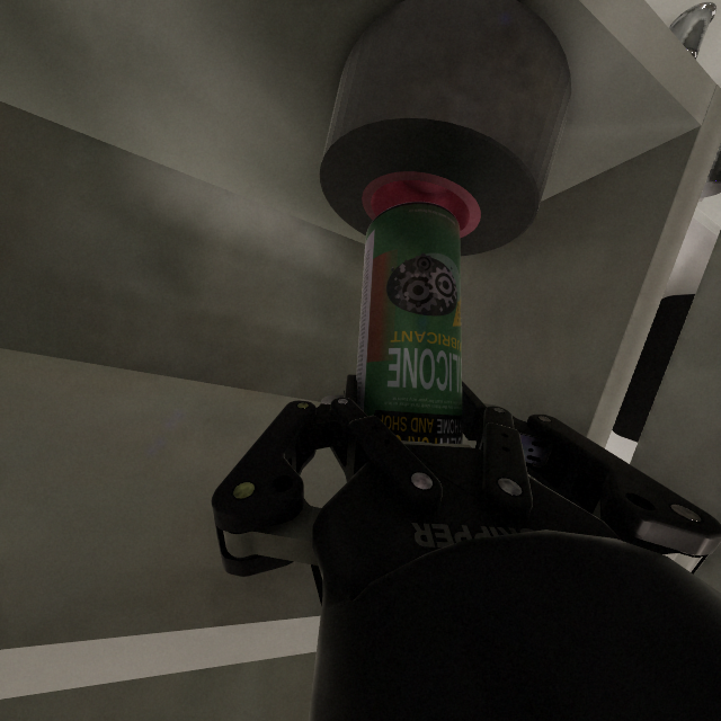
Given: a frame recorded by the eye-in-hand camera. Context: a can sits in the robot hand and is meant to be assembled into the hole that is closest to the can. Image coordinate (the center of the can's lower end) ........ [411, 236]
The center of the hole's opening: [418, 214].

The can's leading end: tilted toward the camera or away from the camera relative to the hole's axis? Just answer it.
Away
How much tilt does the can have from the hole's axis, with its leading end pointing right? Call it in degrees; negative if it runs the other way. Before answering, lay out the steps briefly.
Leading end at [411, 236]
50 mm back along its center line: [409, 300]
If it were straight, that would be at [392, 304]
The difference has a component of 14.5 px right
At about 1.4 px/mm, that's 14.5 / 1.4 = 10.4 mm
Its rear end leans asin(10.4 / 50) = 12° that way, so its leading end points left
=> -12
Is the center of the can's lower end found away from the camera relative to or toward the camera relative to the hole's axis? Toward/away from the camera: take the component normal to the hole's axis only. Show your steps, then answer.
Leading end at [411, 236], hole at [418, 214]
Gap along the axis ≈ 13.8 mm
Pushed straight in, it lands at [416, 217]
Its miss has a component of 3.1 px away from the camera
Scale that way ≈ 0.77 px/mm
Offset = 3.1 / 0.77 = 4.0 mm
=> Away
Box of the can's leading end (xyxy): [367, 199, 458, 262]
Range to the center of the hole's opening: 20.2 cm
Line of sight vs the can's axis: 52 deg
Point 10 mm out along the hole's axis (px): [414, 229]
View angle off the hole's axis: 62 deg
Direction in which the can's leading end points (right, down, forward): [0.06, -0.98, 0.18]
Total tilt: 19 deg
